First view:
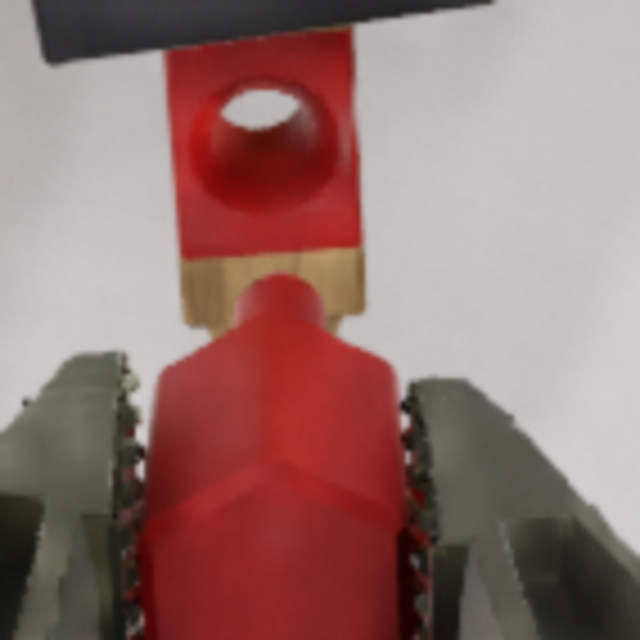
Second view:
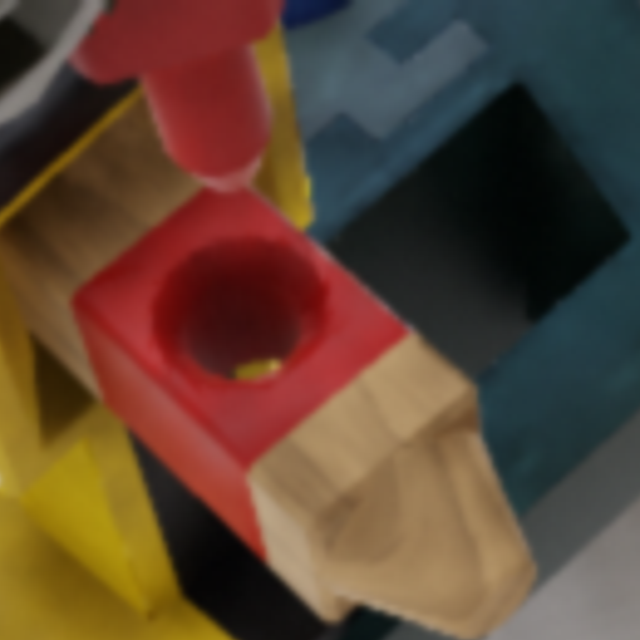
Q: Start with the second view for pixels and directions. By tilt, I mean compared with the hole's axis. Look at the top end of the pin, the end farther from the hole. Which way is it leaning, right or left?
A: Left

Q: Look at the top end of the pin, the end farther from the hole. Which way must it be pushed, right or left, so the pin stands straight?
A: Right

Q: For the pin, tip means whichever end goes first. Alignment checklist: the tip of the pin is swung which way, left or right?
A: right

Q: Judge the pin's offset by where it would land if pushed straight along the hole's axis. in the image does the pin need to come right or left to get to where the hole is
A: left

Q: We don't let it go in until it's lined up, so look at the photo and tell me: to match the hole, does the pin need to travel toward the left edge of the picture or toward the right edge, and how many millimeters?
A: Toward the left edge, 1.6 mm

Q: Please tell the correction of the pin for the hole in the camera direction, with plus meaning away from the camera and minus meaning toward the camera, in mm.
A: +2.7 mm

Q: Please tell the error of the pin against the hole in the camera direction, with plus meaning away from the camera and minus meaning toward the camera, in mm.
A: -2.7 mm

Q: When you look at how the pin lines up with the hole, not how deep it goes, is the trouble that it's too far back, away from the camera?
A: No
